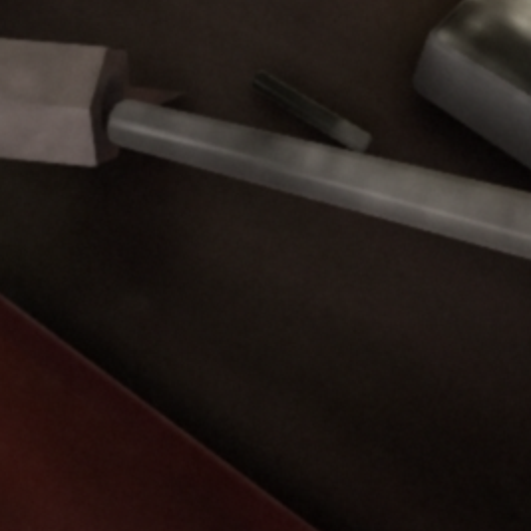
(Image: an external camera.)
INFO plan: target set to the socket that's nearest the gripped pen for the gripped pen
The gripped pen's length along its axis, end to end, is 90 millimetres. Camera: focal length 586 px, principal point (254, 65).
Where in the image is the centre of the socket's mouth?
(112, 105)
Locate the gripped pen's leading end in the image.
(119, 121)
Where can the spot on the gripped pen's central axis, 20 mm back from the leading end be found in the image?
(251, 154)
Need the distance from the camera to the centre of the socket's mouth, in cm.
8.4 cm
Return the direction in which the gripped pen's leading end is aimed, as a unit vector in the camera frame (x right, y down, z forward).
[-0.90, -0.17, 0.40]
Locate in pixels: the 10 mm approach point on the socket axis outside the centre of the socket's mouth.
(183, 111)
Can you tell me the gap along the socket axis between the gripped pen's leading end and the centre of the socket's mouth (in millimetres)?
1.8
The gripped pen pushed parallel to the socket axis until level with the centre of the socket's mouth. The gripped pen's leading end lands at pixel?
(107, 120)
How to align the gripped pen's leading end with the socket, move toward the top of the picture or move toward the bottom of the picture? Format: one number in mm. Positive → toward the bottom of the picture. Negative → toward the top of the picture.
-2.1
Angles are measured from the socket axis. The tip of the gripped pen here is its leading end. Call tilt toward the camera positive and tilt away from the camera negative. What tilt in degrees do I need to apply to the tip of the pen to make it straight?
+19°
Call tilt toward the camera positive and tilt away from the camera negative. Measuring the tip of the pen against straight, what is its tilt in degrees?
-19°
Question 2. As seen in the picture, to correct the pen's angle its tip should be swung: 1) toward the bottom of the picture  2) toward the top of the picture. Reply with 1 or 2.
1
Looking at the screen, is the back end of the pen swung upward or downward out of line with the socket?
downward
